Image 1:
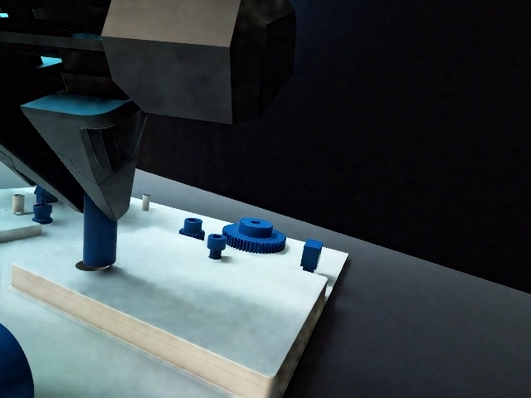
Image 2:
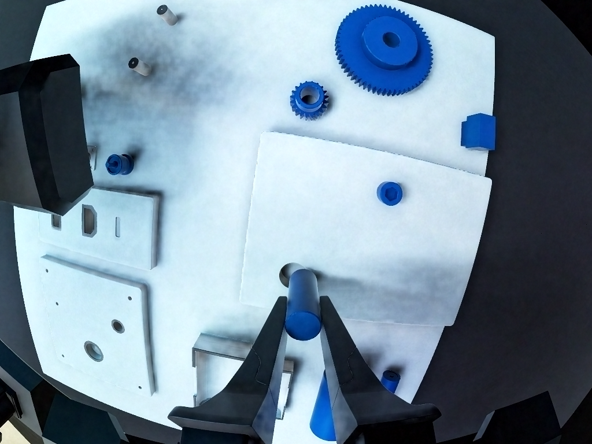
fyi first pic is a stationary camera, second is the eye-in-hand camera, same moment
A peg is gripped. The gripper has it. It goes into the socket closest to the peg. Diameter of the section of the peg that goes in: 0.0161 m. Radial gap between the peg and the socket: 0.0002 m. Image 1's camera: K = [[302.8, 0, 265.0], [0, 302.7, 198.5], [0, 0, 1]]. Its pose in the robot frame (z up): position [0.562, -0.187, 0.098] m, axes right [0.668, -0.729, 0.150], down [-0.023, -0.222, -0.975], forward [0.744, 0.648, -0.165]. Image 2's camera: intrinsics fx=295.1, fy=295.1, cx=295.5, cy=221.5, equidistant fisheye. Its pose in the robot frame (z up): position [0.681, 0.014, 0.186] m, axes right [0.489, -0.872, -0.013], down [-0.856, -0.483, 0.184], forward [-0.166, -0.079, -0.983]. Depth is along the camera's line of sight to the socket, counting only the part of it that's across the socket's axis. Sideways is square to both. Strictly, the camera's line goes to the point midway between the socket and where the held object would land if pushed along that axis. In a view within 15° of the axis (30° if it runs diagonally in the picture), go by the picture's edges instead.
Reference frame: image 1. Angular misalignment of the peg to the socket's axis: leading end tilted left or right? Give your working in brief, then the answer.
Leading end at x=99, y=261
20 mm back along its center line: x=100, y=226
If it were straight, that would be at x=102, y=226
The difference has a component of 1.1 px left
At about 2.11 px/mm, that's 1.1 / 2.11 = 0.5 mm
Its tail end leans asin(0.5 / 20) = 1° that way, so its leading end points right
=> right
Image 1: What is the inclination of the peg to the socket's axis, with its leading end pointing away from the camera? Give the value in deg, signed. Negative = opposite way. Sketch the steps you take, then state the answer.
Leading end at x=99, y=261
20 mm back along its center line: x=100, y=226
If it were straight, that would be at x=102, y=226
The difference has a component of 0.3 px toward the camera
At about 0.55 px/mm, that's 0.3 / 0.55 = 0.5 mm
Its tail end leans asin(0.5 / 20) = 1° that way, so its leading end points away from the camera
=> 1
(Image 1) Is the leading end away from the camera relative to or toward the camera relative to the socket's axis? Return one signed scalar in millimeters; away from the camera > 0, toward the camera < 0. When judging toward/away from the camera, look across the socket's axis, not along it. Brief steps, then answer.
Image 1: leading end at x=99, y=261, socket at x=93, y=264
Image 2: leading end at x=303, y=281, socket at x=293, y=276
Let g be the gap along the axis, d the offset away from image 1's camera, and s the offset to the right in image 1
s ≈ 3.2 mm
In image 1 it looks 1.4 mm out along the axis: 0.92 g + 0.39 d = 1.4
In image 2 it looks 2.7 mm out along the axis: 0.36 g - 0.67 d - 0.65 s = 2.7
Solving: g = 3.7 mm, d = -5.1 mm
=> -5.1
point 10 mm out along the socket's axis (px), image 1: x=94, y=247
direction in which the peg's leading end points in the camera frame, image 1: [-0.14, 0.97, 0.20]
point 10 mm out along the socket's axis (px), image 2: x=293, y=282
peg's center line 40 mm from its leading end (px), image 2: x=303, y=316
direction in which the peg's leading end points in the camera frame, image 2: [0.02, -0.22, 0.98]
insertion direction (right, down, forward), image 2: [0.01, -0.18, 0.98]
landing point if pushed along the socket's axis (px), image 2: x=303, y=278
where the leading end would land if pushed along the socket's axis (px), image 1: x=99, y=268
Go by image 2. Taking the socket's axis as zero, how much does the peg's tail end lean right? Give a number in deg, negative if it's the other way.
0
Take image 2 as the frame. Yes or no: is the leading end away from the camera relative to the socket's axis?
yes
